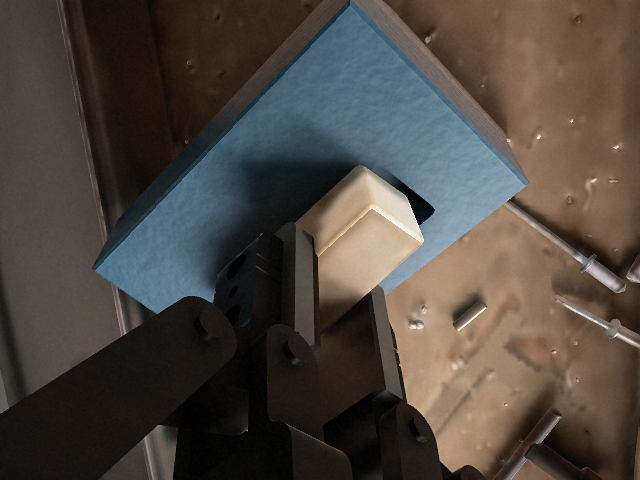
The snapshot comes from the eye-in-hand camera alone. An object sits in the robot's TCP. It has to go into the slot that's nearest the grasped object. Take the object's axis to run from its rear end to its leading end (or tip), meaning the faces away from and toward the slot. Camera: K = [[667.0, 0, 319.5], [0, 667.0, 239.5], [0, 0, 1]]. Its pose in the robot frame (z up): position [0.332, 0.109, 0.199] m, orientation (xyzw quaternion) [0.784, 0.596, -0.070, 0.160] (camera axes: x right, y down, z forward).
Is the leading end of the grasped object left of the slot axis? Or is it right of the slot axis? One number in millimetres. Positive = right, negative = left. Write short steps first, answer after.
Leading end at (302, 255), slot at (321, 262)
Gap along the axis ≈ 3.0 mm
Pushed straight in, it lands at (303, 249)
Its miss has a component of 18.8 px left
Scale that way ≈ 3.84 px/mm
Offset = 18.8 / 3.84 = 4.9 mm
So: -4.9
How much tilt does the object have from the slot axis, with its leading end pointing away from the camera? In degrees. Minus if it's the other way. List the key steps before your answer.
If it were straight, the object would be seen about 34° from end-on
It's seen about 35° from end-on
Its rear end leans 35 - 34 = 1° away from the camera, so its leading end points toward the camera
So: -1
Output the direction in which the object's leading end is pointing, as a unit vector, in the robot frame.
[-0.48, -0.23, -0.84]
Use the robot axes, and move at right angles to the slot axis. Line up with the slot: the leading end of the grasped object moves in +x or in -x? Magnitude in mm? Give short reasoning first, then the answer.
Move right ≈ 4.9 mm, along [0.33, 0.90, -0.30]
Move away from the camera ≈ 3.7 mm, along [0.84, -0.42, -0.35]
x: 4.9 × 0.33 + 3.7 × 0.84 = 4.7 mm
So: 4.7 mm +x
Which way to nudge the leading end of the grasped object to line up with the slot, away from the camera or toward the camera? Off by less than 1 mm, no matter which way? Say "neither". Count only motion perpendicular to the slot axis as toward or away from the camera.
Away
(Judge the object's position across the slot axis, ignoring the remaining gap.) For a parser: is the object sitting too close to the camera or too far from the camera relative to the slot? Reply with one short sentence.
It is too close to the camera.
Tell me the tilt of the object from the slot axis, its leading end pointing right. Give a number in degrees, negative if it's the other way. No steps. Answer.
-6
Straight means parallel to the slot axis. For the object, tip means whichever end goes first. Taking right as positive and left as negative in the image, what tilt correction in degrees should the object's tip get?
6°
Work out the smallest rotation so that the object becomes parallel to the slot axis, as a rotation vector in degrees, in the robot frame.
[5, -4, -2]
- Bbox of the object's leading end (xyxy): [203, 157, 409, 339]
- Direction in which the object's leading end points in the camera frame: [-0.09, -0.55, 0.83]
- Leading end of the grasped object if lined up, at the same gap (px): (321, 268)
